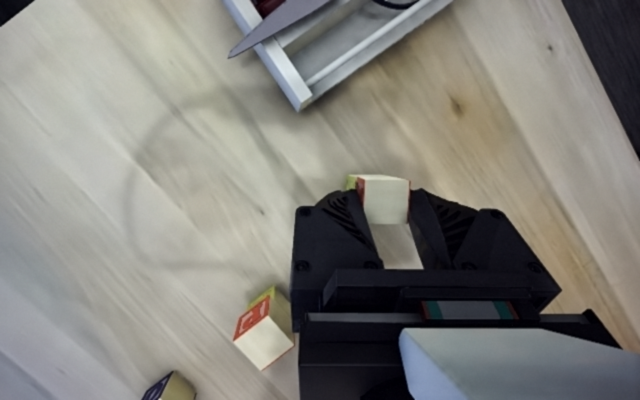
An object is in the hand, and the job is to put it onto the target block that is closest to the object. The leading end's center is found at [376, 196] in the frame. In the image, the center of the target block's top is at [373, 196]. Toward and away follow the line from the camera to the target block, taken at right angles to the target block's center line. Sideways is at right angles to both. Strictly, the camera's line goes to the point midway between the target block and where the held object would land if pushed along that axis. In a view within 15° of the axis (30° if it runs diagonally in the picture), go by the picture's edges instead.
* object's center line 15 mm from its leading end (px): [381, 199]
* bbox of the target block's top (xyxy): [353, 176, 393, 215]
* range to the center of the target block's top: 22.1 cm
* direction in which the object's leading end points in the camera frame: [-0.03, -0.14, 0.99]
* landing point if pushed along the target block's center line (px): [374, 195]
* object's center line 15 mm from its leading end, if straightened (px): [383, 199]
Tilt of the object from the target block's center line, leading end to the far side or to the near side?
far side
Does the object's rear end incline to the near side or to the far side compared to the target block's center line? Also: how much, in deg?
5 degrees to the near side
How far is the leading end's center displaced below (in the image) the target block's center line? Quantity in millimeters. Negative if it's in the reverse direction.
-0.5
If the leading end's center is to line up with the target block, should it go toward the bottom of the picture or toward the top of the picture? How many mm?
0.5 mm down
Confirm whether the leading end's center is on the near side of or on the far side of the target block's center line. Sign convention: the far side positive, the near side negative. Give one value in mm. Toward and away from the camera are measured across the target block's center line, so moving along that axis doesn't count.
0.4
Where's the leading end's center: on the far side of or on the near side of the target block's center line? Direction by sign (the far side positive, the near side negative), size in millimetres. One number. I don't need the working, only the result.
0.4
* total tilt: 6 degrees
